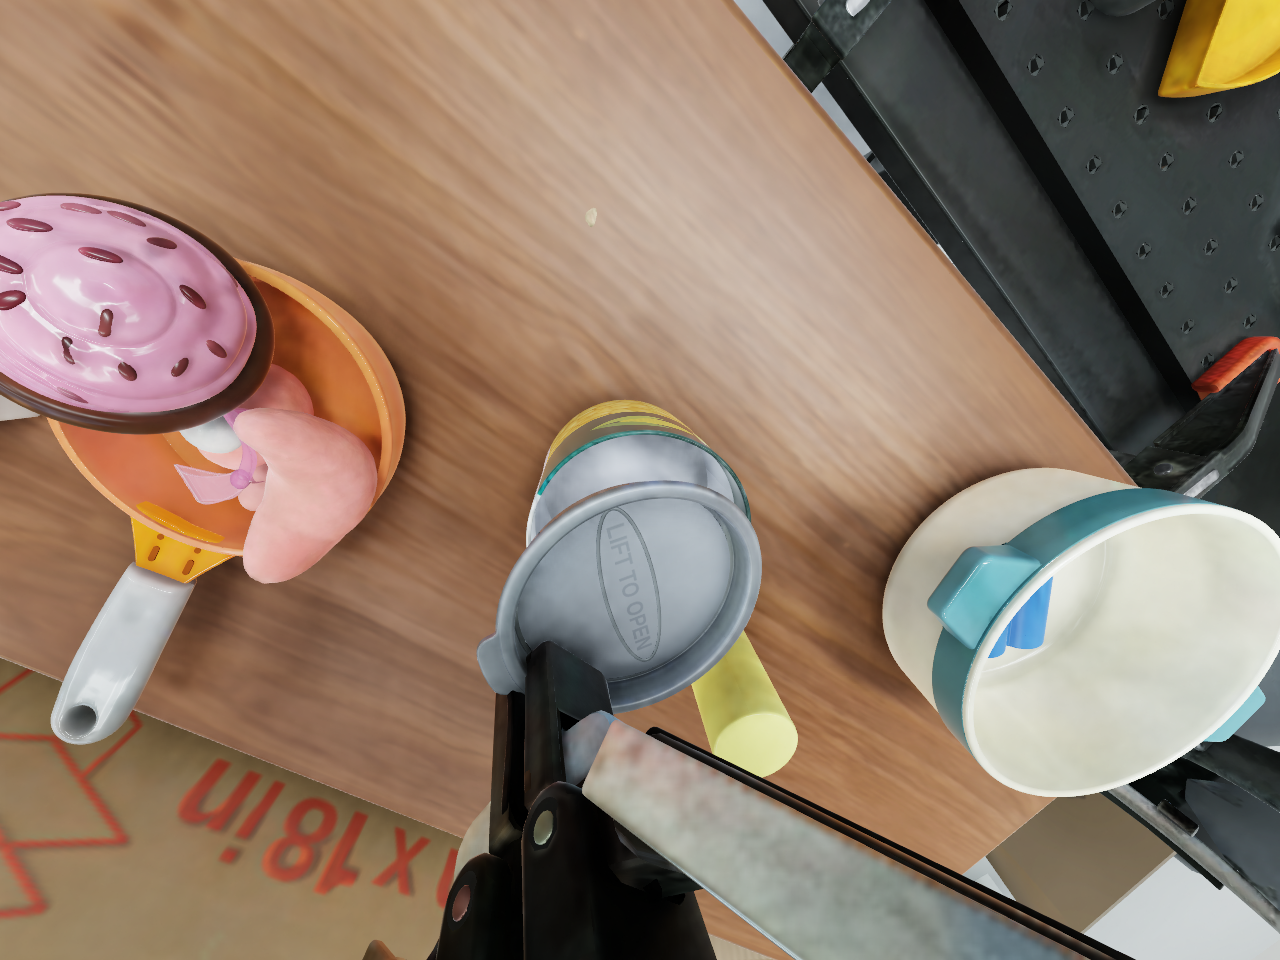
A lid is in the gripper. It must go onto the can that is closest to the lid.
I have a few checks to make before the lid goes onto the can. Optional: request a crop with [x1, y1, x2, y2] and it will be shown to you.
[470, 310, 980, 820]
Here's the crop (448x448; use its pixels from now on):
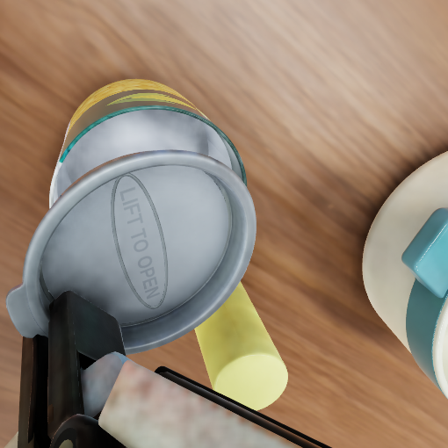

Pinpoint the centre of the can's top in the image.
(150, 202)

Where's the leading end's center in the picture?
(140, 244)

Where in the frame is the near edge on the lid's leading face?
(121, 152)

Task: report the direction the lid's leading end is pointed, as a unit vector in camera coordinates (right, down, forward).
[-0.32, -0.38, 0.87]

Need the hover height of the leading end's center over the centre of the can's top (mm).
16.4

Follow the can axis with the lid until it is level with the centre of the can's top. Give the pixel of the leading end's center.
(136, 217)

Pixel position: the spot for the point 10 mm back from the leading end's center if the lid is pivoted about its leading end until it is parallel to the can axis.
(144, 264)

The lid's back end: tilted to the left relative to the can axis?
no

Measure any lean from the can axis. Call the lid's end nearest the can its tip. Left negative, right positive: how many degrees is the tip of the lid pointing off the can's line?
-10.9°

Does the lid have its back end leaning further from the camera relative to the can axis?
yes

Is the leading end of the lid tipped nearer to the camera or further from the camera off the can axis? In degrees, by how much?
7.5° nearer

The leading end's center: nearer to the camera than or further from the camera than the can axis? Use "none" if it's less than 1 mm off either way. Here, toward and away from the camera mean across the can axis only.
further

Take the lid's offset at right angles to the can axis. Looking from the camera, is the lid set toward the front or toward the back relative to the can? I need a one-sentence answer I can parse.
It is set toward the back.
